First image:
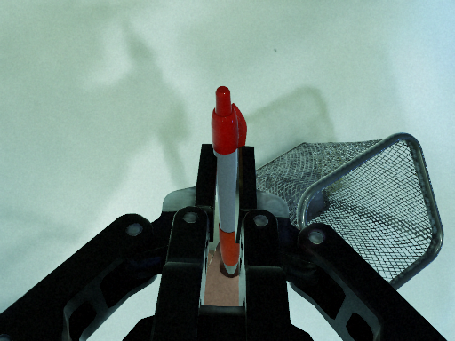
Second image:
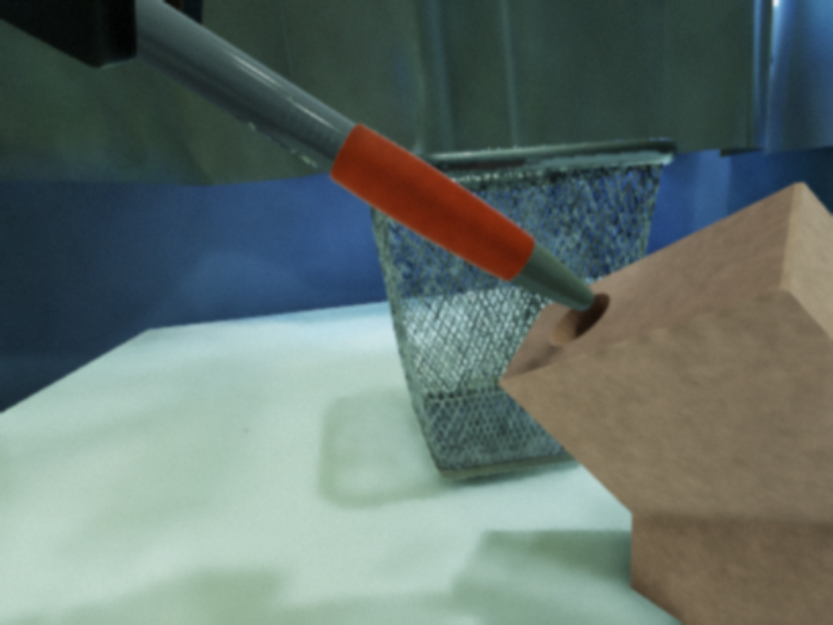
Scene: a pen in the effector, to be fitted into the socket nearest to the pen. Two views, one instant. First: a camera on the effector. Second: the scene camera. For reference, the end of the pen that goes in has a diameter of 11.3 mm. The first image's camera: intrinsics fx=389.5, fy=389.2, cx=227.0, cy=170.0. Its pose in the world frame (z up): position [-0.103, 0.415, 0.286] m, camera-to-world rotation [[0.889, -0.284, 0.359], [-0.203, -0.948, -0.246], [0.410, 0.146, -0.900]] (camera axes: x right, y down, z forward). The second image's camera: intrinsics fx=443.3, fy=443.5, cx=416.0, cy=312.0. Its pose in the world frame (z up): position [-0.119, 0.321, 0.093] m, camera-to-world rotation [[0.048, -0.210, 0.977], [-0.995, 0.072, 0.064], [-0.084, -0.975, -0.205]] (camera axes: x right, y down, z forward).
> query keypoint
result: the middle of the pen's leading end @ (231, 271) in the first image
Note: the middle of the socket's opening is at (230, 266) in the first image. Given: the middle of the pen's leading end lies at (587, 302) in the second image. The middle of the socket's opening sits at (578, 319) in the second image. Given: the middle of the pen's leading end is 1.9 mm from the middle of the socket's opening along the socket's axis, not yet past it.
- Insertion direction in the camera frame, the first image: [-0.18, 0.51, 0.84]
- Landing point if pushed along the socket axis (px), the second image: (594, 309)
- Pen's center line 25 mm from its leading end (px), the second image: (484, 238)
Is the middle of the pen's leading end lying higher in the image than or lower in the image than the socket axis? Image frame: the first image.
Lower
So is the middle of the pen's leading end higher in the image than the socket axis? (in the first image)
No
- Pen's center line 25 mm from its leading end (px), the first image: (230, 252)
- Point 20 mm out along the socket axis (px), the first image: (236, 256)
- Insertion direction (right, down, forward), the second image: [0.71, 0.69, 0.11]
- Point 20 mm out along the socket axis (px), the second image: (511, 250)
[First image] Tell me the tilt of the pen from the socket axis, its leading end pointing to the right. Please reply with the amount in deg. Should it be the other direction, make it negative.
+11.7
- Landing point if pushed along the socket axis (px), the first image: (230, 272)
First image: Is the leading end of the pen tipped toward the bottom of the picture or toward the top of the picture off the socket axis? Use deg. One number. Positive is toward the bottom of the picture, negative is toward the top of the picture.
+9.1
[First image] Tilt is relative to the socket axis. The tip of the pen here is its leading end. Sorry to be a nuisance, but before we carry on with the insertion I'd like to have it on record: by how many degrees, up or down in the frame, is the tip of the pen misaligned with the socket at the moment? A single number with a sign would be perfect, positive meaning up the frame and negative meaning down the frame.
-9.1°
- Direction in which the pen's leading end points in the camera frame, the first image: [0.03, 0.65, 0.76]
